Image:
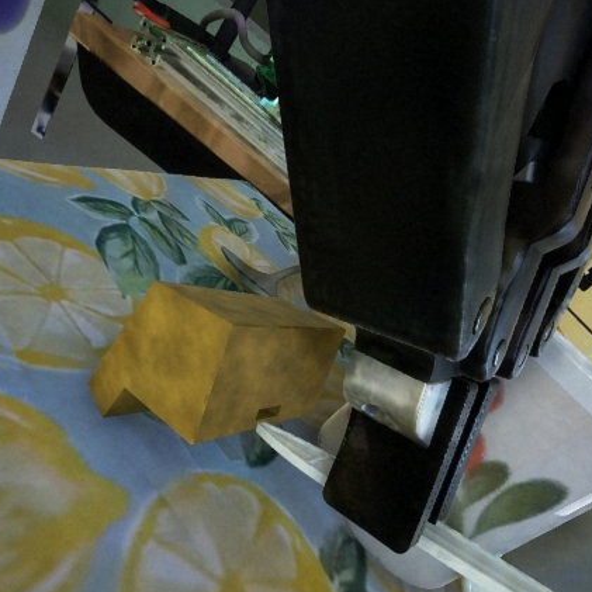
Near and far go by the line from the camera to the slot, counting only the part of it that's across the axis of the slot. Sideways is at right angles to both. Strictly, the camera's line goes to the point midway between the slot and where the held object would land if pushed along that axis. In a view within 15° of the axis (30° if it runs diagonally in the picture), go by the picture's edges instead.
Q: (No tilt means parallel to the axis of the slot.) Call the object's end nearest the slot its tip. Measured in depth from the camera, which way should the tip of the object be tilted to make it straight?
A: Toward the camera
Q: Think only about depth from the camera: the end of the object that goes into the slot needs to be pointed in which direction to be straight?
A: Toward the camera
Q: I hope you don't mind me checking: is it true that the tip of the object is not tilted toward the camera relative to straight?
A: Yes
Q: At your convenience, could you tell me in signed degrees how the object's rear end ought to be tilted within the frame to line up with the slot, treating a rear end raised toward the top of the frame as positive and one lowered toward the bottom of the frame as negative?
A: -3°
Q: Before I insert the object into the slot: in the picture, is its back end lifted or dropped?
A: Lifted
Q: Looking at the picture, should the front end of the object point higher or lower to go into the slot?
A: higher
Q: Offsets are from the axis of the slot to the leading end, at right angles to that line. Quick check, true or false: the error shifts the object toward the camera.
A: True
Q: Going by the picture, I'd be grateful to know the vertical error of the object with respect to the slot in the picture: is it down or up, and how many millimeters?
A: Down, 4.8 mm
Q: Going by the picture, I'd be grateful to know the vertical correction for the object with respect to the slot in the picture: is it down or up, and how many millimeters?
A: Up, 4.8 mm
